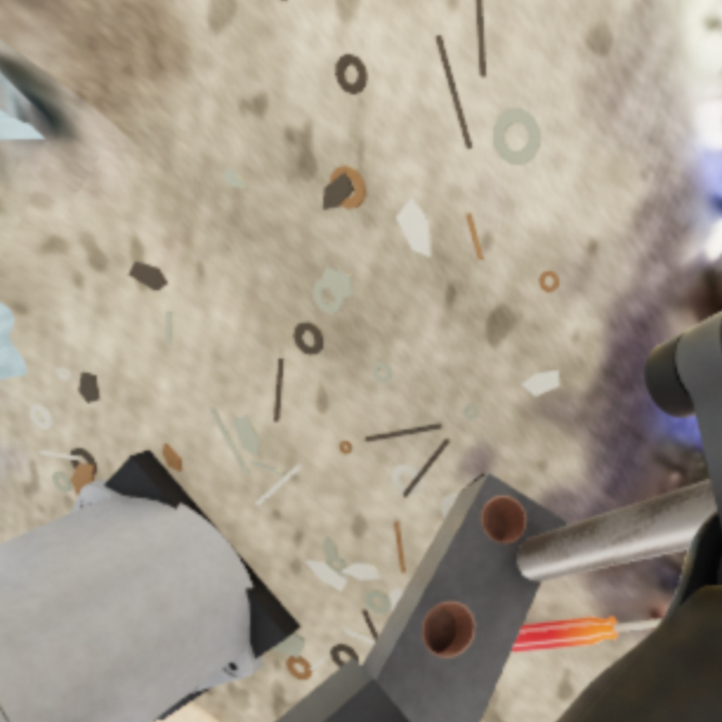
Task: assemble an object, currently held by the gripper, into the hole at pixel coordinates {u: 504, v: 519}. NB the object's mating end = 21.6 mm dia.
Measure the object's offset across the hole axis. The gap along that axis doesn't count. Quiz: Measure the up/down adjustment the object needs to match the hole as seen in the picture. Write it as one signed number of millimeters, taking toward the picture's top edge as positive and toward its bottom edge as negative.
+24 mm
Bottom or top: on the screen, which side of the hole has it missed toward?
bottom
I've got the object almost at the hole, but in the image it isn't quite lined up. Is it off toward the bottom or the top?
bottom
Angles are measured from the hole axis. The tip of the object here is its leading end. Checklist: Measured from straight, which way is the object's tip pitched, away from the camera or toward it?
The tip is pitched 8° toward the camera.
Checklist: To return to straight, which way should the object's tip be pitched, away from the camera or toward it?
The tip should be pitched 8° away from the camera.
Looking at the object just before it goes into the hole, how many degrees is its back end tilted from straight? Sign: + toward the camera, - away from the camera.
-8°
